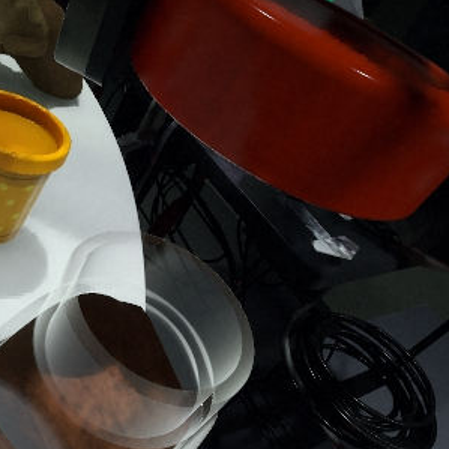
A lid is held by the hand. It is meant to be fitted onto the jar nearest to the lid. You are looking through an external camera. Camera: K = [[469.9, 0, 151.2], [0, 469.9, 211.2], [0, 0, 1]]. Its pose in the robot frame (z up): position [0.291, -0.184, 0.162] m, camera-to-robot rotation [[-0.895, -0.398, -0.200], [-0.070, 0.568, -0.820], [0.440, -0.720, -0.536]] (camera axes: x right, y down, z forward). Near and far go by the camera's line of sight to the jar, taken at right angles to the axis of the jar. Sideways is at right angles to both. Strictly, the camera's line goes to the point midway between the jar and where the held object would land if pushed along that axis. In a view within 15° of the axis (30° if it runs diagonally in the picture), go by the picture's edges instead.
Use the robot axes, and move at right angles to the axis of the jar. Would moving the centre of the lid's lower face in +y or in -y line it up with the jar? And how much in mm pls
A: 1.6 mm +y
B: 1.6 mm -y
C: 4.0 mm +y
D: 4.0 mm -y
C

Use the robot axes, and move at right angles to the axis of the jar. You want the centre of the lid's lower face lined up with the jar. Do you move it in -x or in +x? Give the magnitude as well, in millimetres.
1.9 mm -x

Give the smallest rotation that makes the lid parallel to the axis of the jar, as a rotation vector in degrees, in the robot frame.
[1, -3, 0]

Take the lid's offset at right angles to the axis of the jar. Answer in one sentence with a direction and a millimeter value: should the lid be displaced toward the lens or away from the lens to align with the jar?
It should be displaced 3.0 mm toward the lens.

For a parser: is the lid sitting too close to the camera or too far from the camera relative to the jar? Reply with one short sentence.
It is too far from the camera.

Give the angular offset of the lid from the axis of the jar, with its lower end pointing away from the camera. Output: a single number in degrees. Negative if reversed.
+2

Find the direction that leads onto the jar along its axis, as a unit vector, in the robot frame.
[0.00, 0.00, -1.00]

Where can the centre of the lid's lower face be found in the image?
[275, 114]

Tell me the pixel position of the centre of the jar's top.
[163, 304]

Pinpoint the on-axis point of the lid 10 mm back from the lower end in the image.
[316, 49]

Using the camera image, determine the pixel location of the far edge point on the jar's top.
[197, 255]

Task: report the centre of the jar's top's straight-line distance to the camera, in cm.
8.6 cm

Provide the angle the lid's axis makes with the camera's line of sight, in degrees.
73

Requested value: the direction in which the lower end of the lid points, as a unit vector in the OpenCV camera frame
[-0.39, 0.73, 0.56]

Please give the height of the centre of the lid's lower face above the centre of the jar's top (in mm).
38.2

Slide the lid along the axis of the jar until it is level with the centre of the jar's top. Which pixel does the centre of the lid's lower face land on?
[155, 285]
